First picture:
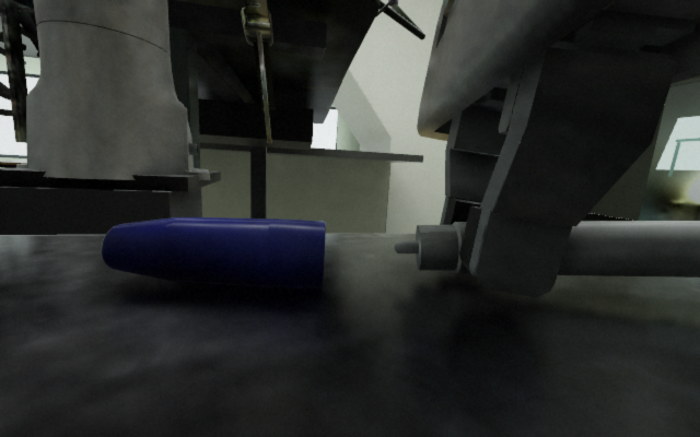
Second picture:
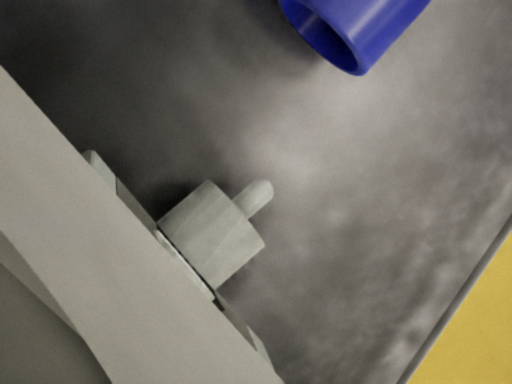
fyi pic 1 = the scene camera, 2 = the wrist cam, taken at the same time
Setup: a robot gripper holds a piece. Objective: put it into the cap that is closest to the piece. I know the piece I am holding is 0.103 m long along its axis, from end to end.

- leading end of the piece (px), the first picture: x=394, y=247
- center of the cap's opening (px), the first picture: x=324, y=254
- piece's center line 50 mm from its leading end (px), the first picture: x=566, y=248
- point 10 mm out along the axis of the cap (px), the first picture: x=361, y=255
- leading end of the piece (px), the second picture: x=270, y=183
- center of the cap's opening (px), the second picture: x=320, y=36
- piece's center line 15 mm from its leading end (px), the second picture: x=198, y=245
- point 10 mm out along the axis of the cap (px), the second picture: x=275, y=85
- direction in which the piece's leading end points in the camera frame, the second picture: [0.75, -0.64, 0.15]
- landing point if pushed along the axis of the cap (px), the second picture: x=360, y=83
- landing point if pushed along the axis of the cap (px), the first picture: x=324, y=244
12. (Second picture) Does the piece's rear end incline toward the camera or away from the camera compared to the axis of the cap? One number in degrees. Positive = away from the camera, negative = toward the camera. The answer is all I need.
-9
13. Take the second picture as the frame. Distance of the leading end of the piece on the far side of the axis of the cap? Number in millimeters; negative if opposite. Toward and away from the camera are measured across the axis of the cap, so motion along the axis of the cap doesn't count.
+4.0
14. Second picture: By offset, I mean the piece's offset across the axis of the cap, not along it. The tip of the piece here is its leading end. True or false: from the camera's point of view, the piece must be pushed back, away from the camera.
False
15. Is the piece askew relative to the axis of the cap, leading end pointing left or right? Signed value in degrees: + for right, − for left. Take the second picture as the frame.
+8
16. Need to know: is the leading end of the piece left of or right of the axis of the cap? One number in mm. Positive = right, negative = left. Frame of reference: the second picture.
+9.6
